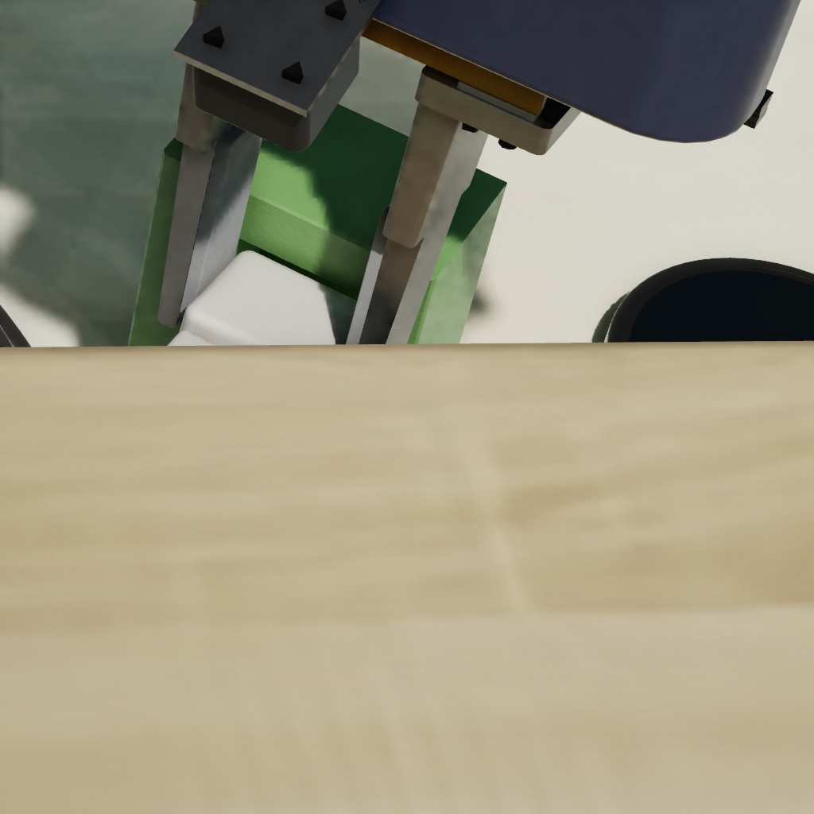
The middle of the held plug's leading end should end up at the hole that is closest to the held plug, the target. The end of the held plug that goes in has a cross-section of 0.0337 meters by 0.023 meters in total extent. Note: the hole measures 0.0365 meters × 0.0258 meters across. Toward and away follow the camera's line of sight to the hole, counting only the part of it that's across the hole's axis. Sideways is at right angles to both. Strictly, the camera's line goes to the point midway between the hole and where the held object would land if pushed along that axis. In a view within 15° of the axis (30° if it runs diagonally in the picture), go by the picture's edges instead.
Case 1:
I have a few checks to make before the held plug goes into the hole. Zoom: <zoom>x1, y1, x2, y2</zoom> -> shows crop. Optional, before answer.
<zoom>190, 160, 490, 460</zoom>
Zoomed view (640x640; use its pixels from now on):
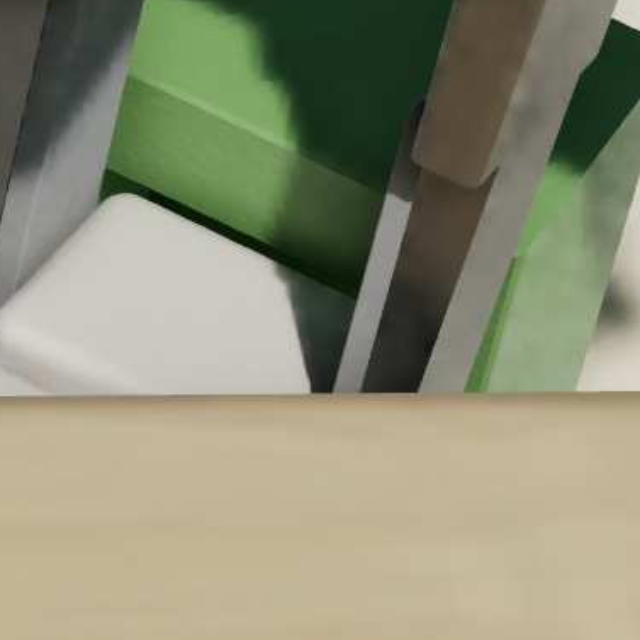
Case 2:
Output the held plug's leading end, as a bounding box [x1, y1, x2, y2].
[72, 179, 405, 486]
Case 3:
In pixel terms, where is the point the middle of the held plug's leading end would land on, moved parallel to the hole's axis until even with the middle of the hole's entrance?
[251, 314]
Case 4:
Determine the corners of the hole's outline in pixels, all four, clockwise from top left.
[90, 160], [409, 311], [361, 489], [52, 340]
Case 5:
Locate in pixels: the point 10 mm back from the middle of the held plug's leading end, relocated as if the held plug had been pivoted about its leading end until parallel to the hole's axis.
[192, 389]
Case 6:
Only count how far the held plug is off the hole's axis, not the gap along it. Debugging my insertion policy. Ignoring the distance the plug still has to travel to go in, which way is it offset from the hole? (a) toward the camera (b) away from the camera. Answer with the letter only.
a
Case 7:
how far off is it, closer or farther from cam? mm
closer, 3.5 mm
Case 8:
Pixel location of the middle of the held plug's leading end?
[236, 334]
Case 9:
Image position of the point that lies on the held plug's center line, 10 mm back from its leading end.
[195, 381]
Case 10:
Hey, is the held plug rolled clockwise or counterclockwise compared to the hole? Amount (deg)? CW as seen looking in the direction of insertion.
Clockwise, 1°
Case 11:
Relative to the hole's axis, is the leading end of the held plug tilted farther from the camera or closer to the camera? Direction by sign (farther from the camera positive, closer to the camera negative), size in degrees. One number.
6
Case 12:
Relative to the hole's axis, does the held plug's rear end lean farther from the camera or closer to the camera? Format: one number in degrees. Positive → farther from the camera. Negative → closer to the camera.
-6
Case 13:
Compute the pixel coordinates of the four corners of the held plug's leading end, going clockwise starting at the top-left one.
[120, 179], [405, 316], [350, 486], [72, 351]
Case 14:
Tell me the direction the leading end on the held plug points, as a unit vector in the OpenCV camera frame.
[0.38, -0.51, 0.77]
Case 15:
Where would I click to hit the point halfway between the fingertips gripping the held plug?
[187, 394]
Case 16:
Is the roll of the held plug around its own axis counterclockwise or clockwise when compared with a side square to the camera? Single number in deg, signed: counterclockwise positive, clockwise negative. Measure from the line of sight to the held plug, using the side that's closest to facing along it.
19
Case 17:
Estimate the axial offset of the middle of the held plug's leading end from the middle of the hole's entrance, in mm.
3.5 mm
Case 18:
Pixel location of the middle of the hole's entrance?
[227, 326]
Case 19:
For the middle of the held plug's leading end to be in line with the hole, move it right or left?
Left
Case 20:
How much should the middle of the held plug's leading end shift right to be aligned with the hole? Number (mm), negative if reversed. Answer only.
-1.2
